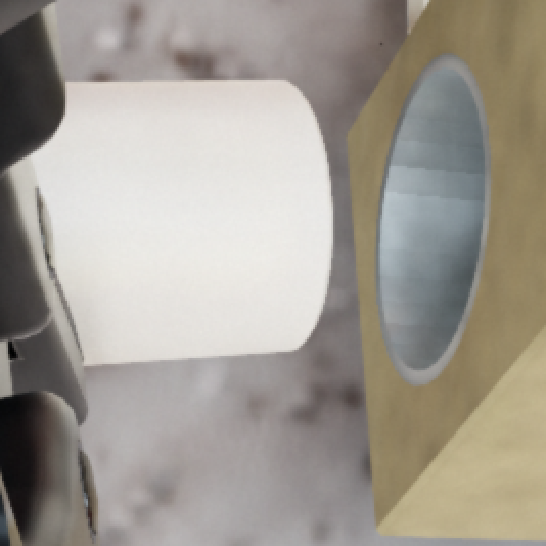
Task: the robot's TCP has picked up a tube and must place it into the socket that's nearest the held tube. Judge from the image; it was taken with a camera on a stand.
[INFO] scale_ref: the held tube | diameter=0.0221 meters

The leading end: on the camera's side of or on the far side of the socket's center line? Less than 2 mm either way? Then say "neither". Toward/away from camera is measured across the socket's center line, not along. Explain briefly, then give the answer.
Leading end at (288, 214), socket at (429, 218)
Gap along the axis ≈ 12.3 mm
Pushed straight in, it lands at (430, 227)
Its miss has a component of 1.9 px towards the camera
Scale that way ≈ 3.96 px/mm
Offset = 1.9 / 3.96 = 0.5 mm
=> neither
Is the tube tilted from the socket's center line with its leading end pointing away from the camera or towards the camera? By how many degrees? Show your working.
Leading end at (288, 214)
10 mm back along its center line: (168, 219)
If it were straight, that would be at (167, 203)
The difference has a component of 1.4 px towards the camera
At about 2.95 px/mm, that's 1.4 / 2.95 = 0.5 mm
Its back end leans asin(0.5 / 10) = 3° that way, so its leading end points away from the camera
=> Away, 3°
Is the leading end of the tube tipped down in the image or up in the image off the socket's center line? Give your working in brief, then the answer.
Leading end at (288, 214)
10 mm back along its center line: (168, 219)
If it were straight, that would be at (167, 203)
The difference has a component of 15.9 px down in the image
At about 12.54 px/mm, that's 15.9 / 12.54 = 1.3 mm
Its back end leans asin(1.3 / 10) = 7° that way, so its leading end points up in the image
=> Up
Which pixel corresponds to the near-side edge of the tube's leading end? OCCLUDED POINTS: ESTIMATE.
(335, 218)
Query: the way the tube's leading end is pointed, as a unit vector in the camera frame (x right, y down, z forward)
[0.87, -0.01, 0.49]
